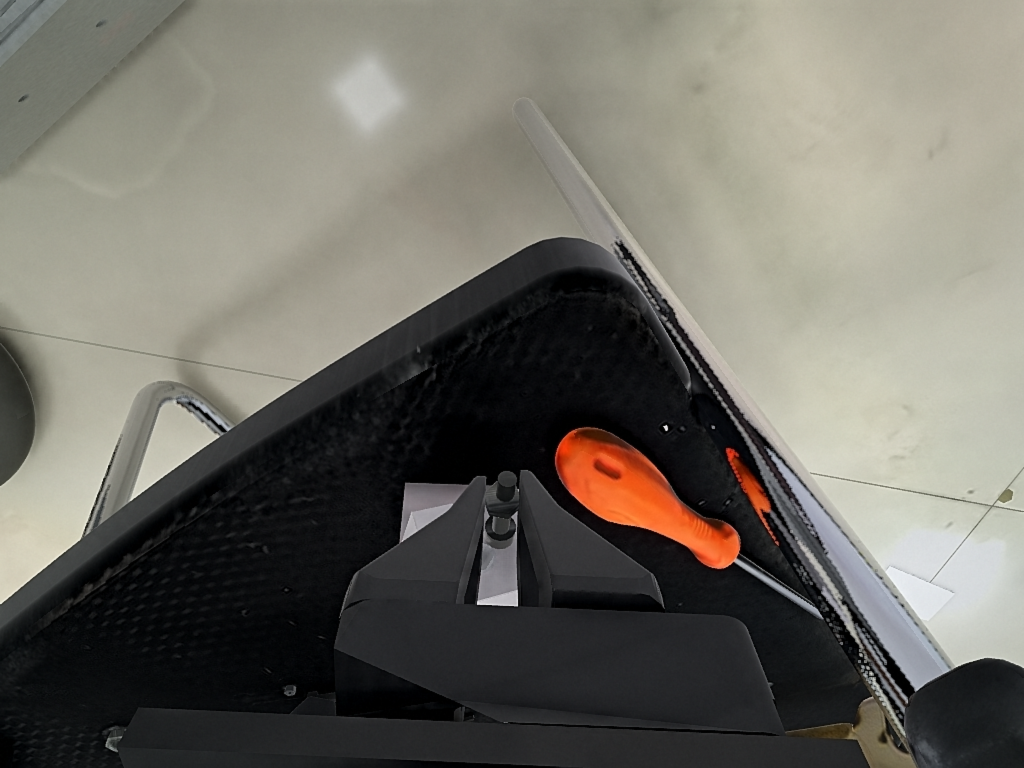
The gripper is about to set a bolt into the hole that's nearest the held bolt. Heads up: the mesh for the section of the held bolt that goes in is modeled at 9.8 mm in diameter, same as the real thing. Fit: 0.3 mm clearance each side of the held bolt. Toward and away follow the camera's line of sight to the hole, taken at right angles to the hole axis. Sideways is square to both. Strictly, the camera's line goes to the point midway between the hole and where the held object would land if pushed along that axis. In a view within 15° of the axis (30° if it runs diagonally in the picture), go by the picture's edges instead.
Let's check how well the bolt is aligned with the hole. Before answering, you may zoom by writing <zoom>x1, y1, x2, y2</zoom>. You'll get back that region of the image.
<zoom>430, 460, 570, 600</zoom>
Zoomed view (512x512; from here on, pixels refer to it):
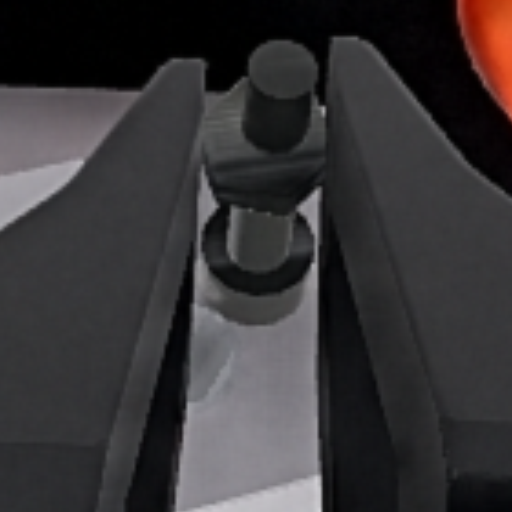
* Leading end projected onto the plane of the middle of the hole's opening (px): (196, 377)
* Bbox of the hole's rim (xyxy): [124, 299, 233, 402]
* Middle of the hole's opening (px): (179, 350)
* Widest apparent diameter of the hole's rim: 111 px
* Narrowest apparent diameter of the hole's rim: 100 px
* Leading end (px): (253, 279)

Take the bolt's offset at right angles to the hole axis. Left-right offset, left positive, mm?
-3 mm

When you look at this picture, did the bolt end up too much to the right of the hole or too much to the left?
right
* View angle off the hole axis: 26.8°

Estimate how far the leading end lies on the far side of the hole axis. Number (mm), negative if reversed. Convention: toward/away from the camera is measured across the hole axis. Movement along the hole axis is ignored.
-1

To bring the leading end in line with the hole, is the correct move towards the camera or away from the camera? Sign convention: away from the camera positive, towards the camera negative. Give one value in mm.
+1

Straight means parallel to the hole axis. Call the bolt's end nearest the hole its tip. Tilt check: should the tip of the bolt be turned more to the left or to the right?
left

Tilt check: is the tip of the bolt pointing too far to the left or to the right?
right
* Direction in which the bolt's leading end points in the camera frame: [-0.08, 0.66, 0.75]
